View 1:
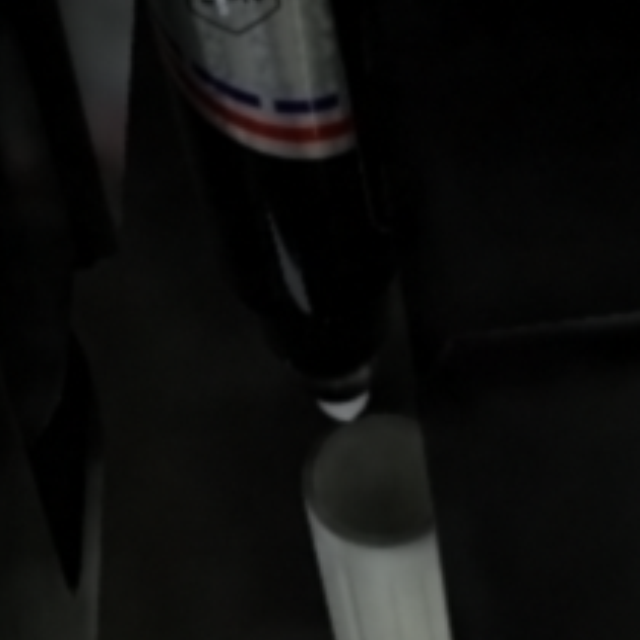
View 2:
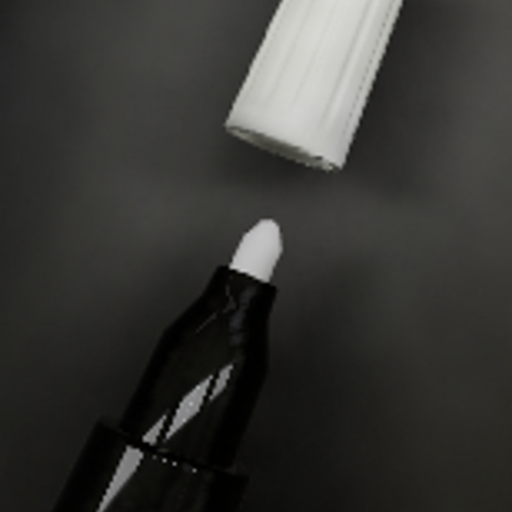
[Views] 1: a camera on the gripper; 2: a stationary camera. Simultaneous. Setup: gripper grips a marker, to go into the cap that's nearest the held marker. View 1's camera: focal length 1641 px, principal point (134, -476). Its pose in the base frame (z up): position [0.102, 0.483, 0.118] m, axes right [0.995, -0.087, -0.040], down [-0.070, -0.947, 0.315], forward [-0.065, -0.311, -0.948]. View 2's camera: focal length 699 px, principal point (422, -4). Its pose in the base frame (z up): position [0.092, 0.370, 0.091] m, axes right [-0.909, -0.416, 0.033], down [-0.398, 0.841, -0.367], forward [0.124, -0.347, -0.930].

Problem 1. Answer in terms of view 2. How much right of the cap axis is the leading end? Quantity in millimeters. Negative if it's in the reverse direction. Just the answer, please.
+1.8

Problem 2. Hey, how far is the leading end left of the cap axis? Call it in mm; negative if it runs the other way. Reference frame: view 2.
-1.8

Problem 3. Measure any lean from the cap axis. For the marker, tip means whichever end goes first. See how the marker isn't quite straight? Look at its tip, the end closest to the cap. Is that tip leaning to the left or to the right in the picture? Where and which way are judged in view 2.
Right

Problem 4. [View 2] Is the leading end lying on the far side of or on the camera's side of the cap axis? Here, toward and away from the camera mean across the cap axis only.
Camera's side

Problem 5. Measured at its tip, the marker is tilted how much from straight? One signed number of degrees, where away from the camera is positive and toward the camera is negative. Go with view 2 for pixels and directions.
+9°

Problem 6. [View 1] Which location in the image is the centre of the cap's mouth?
(382, 472)

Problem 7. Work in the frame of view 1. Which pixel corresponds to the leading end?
(346, 412)

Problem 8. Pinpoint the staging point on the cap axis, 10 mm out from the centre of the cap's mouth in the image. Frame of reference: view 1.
(364, 379)

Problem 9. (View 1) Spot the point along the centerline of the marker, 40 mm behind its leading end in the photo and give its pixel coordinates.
(271, 58)

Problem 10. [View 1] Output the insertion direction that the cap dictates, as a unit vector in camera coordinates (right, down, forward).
[0.19, 0.93, 0.30]

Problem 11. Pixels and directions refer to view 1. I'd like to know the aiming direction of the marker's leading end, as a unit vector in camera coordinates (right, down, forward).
[0.19, 0.87, 0.45]

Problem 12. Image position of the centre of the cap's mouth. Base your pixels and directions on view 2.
(282, 150)

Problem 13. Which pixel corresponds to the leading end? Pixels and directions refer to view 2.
(272, 220)

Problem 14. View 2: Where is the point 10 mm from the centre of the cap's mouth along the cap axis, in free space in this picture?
(245, 241)

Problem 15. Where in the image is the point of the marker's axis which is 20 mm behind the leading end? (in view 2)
(181, 432)

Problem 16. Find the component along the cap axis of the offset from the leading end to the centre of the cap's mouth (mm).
7.1 mm

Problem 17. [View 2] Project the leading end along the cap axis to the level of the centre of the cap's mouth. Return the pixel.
(298, 155)

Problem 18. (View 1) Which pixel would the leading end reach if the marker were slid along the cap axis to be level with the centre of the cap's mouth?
(359, 478)
